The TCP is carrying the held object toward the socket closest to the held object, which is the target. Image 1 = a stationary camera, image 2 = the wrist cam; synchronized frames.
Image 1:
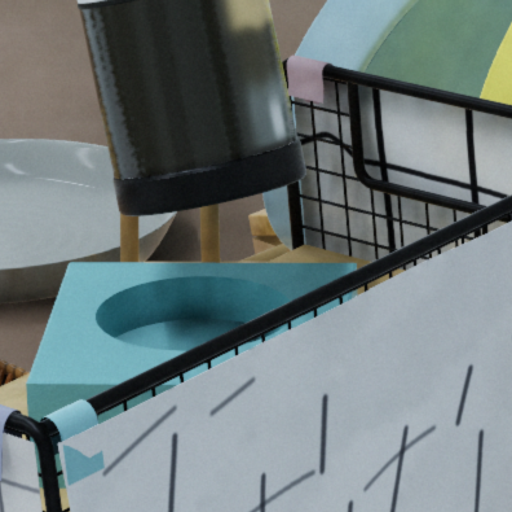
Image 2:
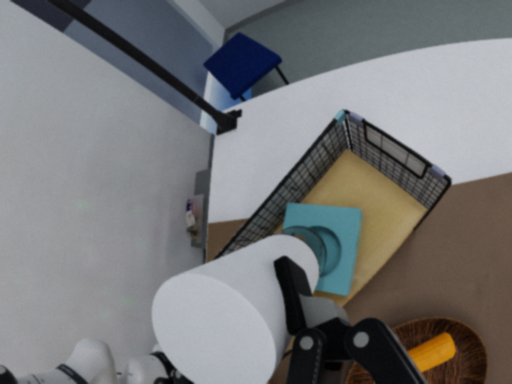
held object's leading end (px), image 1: (213, 194)
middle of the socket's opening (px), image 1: (194, 312)
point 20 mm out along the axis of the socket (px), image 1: (192, 254)
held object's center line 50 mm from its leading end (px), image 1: (181, 41)
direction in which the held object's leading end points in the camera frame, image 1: [0.21, 0.97, 0.11]
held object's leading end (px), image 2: (298, 253)
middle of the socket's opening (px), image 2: (315, 251)
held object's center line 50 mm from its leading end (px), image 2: (287, 265)
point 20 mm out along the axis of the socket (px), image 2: (310, 250)
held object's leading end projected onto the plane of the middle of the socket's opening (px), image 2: (309, 255)
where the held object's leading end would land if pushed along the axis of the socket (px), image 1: (217, 306)

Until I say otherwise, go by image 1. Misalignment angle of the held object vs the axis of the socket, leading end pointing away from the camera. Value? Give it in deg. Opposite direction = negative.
-14

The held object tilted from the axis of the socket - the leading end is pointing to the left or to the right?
right

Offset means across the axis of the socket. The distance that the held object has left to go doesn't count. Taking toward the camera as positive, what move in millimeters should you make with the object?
4.8 mm

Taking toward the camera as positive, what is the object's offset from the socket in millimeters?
-4.8 mm

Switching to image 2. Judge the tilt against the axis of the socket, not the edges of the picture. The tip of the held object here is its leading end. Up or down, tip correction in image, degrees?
Down 13°

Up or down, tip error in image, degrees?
Up 13°

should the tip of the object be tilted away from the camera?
no

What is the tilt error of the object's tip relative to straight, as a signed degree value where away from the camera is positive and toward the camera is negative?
+11°
